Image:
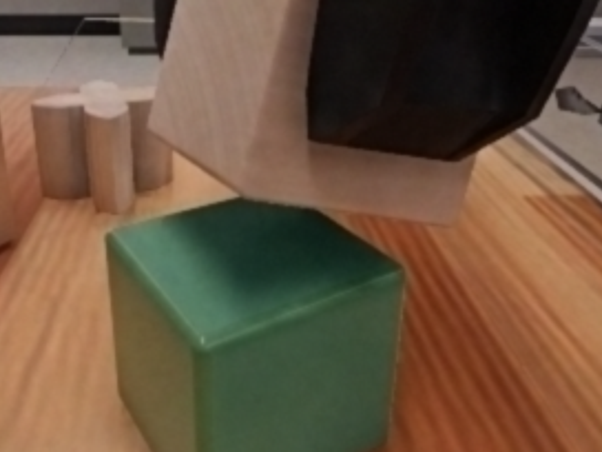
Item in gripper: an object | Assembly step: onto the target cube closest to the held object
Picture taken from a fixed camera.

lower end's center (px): (289, 178)
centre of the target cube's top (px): (248, 245)
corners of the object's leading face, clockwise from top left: (143, 133), (320, 166), (456, 230), (236, 199)
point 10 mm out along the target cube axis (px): (249, 173)
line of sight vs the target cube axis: 60 degrees
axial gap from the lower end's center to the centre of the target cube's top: 8.8 mm
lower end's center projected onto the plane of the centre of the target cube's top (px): (287, 240)
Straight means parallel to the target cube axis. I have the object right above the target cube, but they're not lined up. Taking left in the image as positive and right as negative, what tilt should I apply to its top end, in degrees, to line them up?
14°
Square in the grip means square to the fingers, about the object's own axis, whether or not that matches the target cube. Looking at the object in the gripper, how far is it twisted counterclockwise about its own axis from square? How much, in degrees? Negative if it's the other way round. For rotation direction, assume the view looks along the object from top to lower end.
-7
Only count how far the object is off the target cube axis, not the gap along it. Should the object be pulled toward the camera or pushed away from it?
pulled
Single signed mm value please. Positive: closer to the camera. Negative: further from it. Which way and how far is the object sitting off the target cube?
-1.5
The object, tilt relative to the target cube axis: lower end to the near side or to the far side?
near side
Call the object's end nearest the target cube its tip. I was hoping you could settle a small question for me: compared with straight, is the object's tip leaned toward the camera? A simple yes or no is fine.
Yes
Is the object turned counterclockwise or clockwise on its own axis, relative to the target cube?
clockwise
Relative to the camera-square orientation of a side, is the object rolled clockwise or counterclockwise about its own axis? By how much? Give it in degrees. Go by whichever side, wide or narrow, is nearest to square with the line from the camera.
33 degrees counterclockwise
